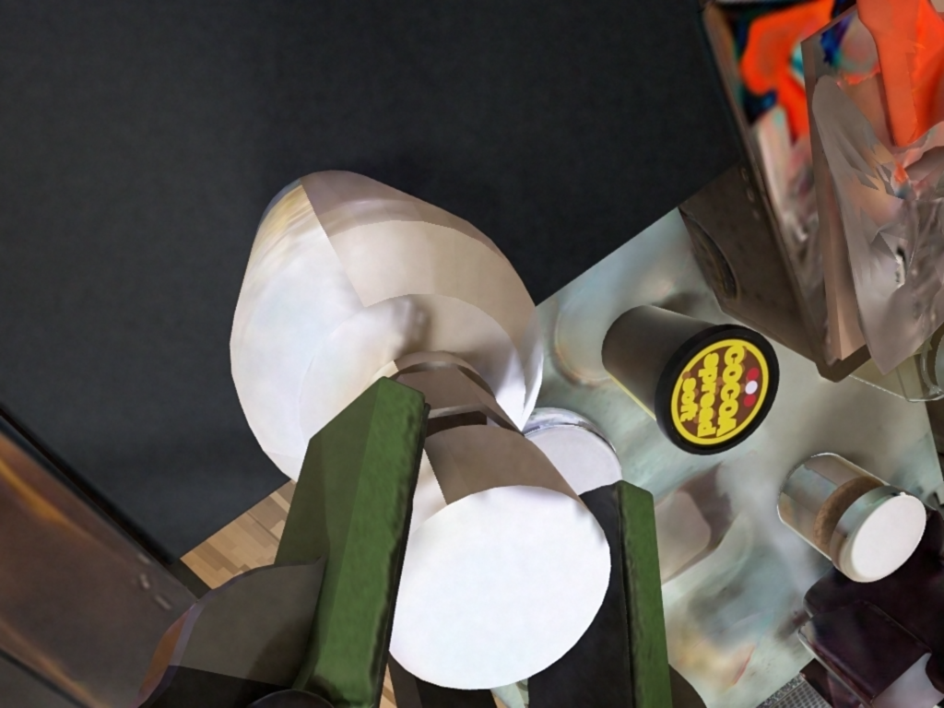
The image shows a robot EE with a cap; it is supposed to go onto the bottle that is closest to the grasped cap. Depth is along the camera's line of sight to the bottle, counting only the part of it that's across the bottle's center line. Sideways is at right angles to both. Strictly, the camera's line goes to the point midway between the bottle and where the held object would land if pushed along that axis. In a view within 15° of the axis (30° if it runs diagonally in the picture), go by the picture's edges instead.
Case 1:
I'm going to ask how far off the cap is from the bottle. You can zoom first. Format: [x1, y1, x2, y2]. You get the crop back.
[320, 320, 610, 610]
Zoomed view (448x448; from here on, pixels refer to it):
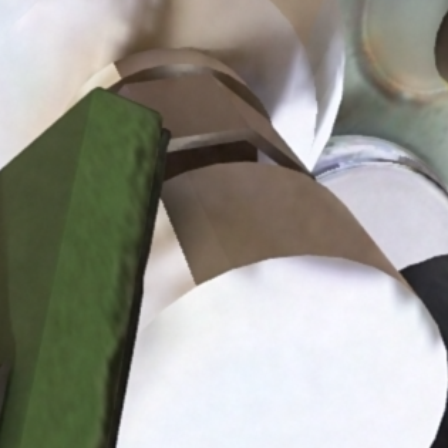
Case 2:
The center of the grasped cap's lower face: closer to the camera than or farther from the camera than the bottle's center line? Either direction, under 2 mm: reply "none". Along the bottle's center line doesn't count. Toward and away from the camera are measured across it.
Farther
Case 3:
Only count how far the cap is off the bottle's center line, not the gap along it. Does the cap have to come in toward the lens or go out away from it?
in
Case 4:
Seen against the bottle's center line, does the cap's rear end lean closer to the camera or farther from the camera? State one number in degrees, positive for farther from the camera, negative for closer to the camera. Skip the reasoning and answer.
-1
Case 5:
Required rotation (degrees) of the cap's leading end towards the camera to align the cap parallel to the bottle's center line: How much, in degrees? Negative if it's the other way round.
1
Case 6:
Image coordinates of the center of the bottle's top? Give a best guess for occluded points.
(206, 239)
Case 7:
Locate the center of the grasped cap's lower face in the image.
(225, 303)
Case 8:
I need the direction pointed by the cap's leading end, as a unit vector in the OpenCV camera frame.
[-0.26, -0.32, 0.91]
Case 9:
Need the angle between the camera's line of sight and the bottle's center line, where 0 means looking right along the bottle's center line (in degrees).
34°
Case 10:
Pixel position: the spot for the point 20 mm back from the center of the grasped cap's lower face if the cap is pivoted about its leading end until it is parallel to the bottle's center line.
(290, 433)
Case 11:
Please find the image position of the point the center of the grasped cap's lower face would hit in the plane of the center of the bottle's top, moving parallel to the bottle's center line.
(209, 271)
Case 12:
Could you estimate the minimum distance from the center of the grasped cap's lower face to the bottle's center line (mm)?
4.2 mm
